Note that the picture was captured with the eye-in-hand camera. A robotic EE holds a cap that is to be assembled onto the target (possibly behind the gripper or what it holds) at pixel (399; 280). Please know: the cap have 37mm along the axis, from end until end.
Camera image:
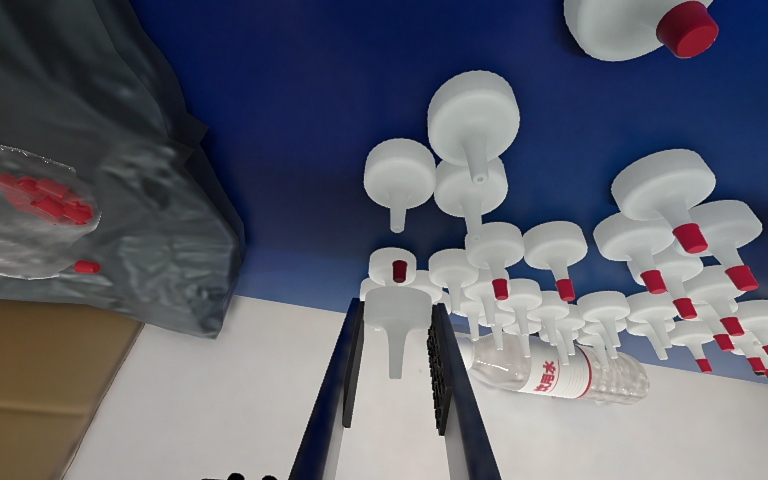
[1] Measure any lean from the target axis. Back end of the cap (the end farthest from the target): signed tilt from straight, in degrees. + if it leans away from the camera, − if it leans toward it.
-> 6°

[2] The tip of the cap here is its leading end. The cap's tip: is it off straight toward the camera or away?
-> Toward, by 6°.
